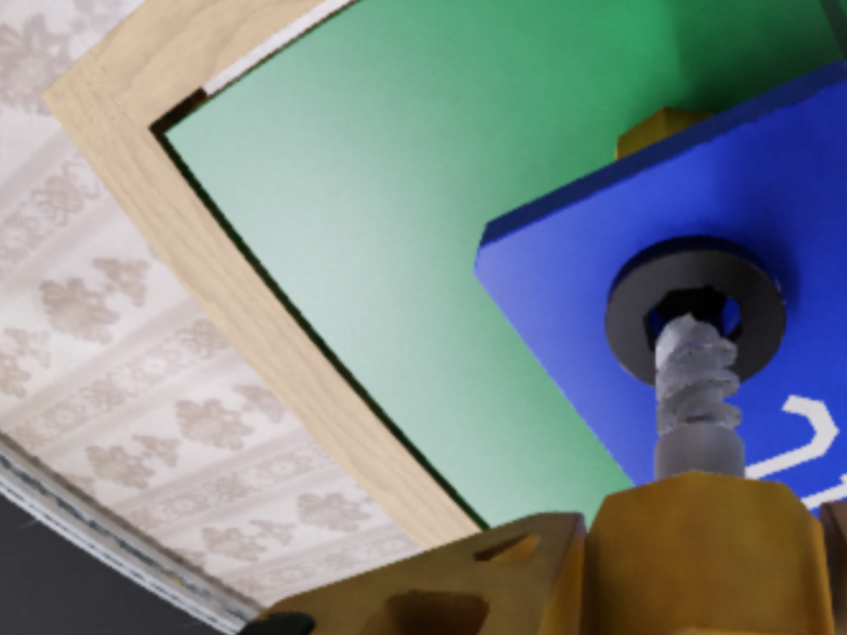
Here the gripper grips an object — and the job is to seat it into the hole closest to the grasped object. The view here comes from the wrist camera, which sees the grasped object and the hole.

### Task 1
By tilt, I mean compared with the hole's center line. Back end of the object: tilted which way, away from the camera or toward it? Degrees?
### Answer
Away from the camera, 11°

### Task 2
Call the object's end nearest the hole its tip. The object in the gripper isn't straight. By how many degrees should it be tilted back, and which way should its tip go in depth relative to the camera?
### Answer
11°, tip away from the camera
